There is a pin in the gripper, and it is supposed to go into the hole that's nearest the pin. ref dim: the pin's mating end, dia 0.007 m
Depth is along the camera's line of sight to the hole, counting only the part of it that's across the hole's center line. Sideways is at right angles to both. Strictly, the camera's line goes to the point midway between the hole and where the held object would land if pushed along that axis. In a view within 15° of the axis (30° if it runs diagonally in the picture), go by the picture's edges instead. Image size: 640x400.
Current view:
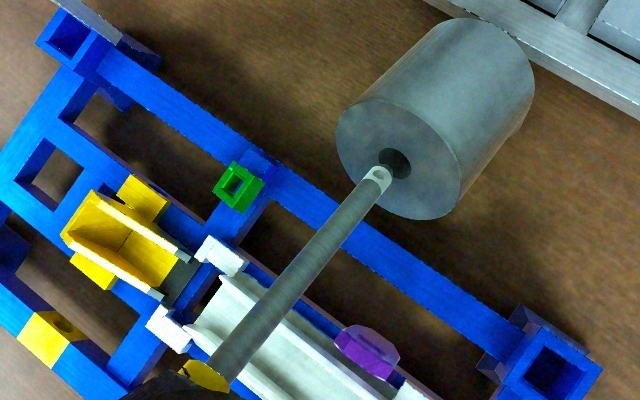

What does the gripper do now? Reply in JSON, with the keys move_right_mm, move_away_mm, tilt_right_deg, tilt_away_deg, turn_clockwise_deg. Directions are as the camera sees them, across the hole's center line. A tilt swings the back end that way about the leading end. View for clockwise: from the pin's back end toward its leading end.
{"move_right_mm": 0.6, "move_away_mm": 0.0, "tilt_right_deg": -2, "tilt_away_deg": 9, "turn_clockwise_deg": 0}
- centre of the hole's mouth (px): [394, 163]
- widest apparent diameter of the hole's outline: 38 px
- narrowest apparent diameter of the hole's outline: 25 px
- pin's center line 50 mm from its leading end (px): [298, 275]
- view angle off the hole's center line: 49°
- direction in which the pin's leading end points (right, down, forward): [0.49, -0.54, 0.68]
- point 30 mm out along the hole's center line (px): [337, 226]
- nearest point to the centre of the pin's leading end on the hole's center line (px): [387, 171]
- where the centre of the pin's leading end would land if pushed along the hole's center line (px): [392, 162]
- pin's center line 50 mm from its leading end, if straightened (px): [281, 284]
